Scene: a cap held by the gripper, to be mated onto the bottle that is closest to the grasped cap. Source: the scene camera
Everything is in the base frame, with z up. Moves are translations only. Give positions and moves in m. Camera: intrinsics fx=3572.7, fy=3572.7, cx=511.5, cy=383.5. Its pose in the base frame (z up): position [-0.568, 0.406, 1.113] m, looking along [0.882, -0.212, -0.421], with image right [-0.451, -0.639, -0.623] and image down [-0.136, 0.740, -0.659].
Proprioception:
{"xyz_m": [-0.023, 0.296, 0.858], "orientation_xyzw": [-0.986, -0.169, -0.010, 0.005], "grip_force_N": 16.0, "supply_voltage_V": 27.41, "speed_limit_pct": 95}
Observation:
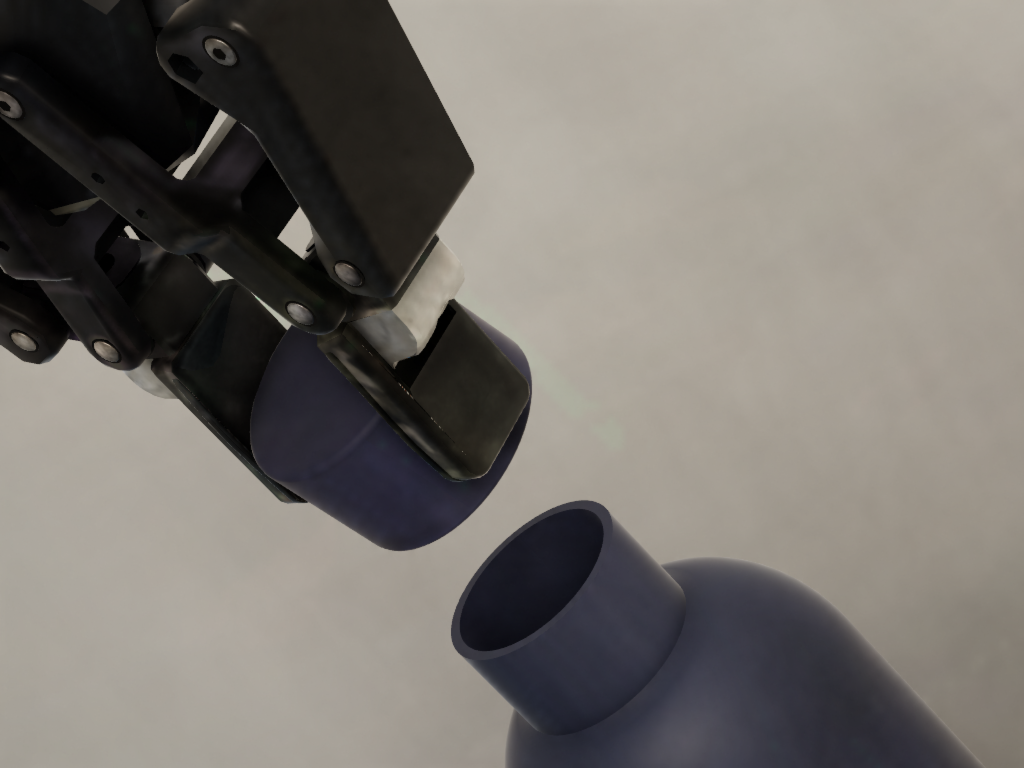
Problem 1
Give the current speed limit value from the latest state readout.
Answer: 95%

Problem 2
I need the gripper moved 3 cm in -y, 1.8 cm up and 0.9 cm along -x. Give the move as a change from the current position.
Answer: [-0.009, -0.030, 0.018]

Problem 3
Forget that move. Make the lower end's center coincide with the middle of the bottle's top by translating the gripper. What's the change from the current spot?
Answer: [0.002, 0.006, -0.030]
